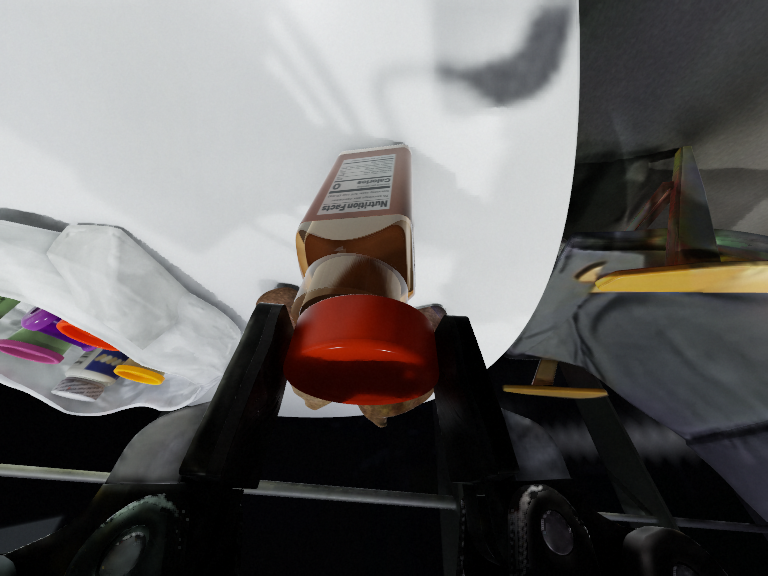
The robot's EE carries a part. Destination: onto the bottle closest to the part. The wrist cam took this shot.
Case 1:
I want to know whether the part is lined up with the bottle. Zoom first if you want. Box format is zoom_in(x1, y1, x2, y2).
zoom_in(250, 150, 530, 430)
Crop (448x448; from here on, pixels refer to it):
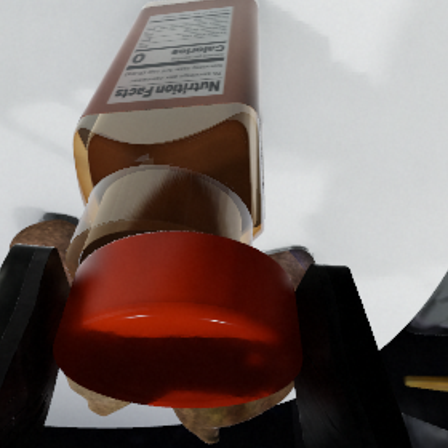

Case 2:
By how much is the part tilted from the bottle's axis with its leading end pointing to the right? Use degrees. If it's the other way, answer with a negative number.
-3.1

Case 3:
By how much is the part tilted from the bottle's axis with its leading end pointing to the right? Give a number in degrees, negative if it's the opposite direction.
-3.1

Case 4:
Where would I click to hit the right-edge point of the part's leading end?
(290, 309)

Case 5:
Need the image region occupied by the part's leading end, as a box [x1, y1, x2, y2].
[74, 229, 293, 345]

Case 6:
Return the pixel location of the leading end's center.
(185, 300)

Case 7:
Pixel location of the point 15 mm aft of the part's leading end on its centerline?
(180, 374)

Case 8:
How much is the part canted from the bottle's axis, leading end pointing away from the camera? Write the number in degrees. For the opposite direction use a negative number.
1.4

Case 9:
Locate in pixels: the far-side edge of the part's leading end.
(176, 344)

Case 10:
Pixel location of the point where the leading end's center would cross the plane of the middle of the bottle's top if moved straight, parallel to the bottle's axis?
(187, 288)

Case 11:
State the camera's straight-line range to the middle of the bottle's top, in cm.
7.8 cm

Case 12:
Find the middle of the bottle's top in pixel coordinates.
(159, 281)

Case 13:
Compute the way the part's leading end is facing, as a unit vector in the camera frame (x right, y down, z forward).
[0.01, -0.74, 0.67]

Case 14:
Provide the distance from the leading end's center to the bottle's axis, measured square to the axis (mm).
6.0 mm
